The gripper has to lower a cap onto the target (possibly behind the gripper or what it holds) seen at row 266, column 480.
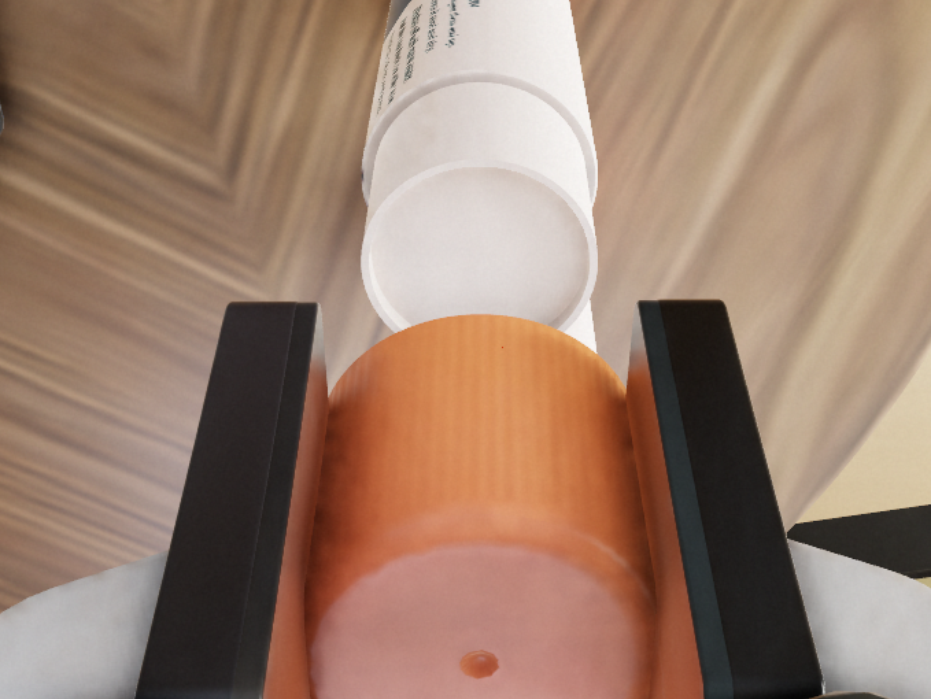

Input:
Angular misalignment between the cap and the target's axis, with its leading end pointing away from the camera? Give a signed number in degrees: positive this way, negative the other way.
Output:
-1
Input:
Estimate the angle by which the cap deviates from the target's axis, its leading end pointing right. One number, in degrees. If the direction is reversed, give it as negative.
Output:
0
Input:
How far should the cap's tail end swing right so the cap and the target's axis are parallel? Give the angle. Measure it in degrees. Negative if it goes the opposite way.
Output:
0
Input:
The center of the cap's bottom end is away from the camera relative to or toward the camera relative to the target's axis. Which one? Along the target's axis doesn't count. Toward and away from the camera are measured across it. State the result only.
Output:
away
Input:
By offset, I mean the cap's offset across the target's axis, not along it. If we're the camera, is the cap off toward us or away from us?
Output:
away from us
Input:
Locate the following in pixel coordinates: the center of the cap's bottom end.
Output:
(479, 445)
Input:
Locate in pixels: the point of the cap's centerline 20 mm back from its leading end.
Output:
(479, 619)
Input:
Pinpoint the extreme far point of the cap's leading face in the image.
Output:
(479, 564)
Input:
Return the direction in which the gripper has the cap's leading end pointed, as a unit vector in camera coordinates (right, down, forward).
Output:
[-0.05, -0.49, 0.87]
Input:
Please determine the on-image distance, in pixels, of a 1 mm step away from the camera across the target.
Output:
8.5
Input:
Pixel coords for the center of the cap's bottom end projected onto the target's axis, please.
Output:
(479, 410)
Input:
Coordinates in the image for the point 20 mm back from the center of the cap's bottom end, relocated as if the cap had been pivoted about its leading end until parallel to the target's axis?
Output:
(478, 617)
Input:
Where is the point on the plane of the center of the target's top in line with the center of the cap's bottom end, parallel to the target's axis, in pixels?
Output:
(480, 297)
